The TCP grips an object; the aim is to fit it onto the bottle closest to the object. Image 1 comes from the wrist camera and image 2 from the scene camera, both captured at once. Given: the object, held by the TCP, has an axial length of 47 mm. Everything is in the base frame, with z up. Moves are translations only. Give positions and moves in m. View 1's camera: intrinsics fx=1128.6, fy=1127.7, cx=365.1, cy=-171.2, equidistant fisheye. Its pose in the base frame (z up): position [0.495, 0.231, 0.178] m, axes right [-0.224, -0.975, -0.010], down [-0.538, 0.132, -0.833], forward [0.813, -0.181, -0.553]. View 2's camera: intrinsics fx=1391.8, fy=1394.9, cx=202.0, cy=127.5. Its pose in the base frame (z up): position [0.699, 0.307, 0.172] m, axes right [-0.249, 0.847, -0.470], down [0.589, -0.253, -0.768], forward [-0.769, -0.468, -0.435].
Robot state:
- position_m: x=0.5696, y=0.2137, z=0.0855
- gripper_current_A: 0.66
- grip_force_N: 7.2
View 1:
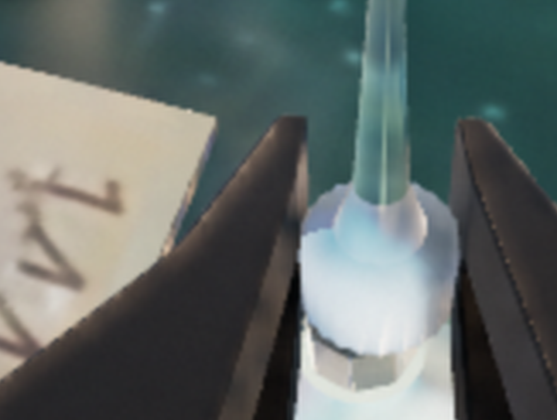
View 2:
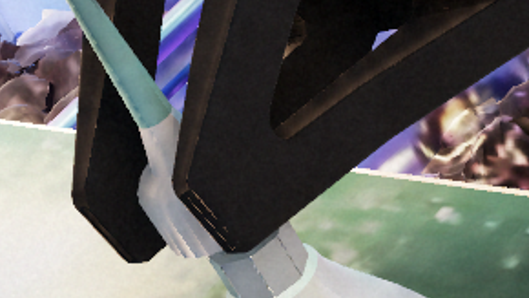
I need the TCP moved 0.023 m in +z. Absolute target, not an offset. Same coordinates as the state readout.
x=0.5696, y=0.2137, z=0.1085
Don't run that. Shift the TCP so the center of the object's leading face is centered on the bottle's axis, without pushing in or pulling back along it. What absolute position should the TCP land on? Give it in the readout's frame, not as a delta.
x=0.5697, y=0.2156, z=0.0855
